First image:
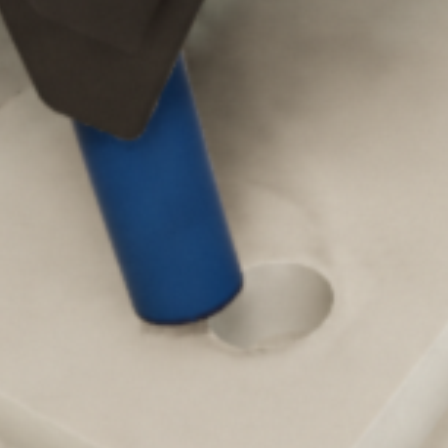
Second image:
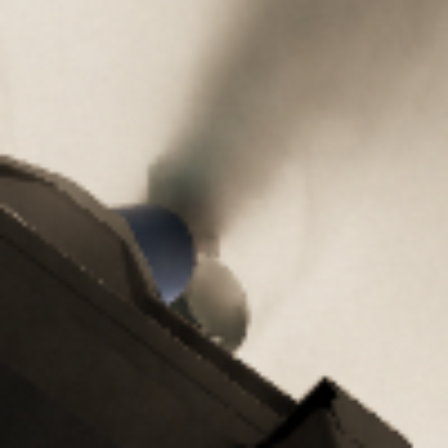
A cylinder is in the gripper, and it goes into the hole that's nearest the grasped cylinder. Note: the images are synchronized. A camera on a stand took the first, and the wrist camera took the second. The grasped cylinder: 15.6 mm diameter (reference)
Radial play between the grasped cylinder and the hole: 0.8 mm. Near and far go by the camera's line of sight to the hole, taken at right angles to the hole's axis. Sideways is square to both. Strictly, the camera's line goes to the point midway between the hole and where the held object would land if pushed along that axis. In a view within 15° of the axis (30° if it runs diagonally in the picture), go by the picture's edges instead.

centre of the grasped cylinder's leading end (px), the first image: (188,294)
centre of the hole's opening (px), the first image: (269,303)
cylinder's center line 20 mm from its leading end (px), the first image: (148,163)
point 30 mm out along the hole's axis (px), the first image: (226,114)
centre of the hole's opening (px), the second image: (197,309)
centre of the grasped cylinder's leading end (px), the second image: (150,254)
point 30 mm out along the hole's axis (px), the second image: (106,360)
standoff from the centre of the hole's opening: 2.5 mm
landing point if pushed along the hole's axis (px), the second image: (157,251)
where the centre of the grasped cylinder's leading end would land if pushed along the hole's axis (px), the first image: (193,308)
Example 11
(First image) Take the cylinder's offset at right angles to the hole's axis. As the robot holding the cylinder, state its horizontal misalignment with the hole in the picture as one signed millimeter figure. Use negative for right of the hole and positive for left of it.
+10.2 mm
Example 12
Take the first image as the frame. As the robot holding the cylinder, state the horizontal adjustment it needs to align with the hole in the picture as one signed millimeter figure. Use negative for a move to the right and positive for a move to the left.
-10.2 mm
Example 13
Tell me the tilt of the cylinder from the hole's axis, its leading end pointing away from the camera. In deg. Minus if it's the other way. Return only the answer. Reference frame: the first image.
-9
